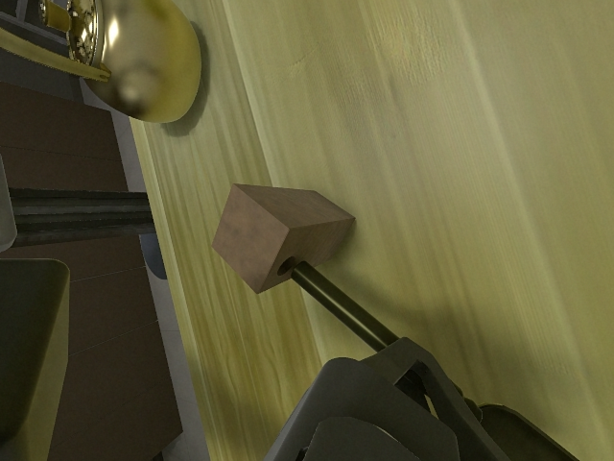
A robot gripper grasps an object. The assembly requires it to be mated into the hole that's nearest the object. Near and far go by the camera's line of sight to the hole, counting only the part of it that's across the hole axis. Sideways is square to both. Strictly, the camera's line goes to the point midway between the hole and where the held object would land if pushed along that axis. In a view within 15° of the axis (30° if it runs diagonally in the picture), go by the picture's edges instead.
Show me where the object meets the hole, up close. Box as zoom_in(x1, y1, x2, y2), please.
zoom_in(250, 240, 360, 350)
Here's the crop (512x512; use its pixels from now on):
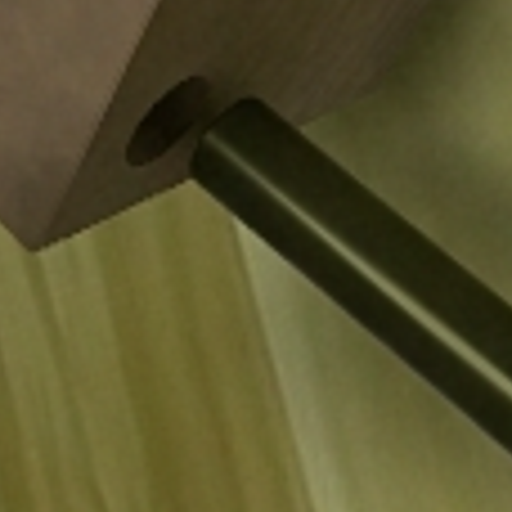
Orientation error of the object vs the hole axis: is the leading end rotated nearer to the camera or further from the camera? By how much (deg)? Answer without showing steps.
further, 5°
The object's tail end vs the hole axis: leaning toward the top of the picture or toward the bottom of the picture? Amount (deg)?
up, 1°
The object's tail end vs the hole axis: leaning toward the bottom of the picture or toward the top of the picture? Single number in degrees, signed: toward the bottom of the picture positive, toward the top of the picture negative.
-1
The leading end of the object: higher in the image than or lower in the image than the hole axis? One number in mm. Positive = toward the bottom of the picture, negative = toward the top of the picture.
-3.2
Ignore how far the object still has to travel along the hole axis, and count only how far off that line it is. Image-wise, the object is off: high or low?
High
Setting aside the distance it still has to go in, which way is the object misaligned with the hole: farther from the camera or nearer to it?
Farther
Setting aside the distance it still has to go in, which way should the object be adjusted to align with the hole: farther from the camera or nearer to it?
Nearer
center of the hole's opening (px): (168, 121)
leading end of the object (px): (224, 136)
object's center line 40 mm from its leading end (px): (476, 347)
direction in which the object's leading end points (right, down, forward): [-0.72, -0.51, 0.47]
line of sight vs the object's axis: 66°
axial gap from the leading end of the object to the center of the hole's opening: 3.2 mm
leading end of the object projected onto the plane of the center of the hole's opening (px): (206, 120)
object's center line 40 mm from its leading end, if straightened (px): (472, 356)
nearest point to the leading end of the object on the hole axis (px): (187, 138)
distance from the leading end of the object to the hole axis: 10.4 mm
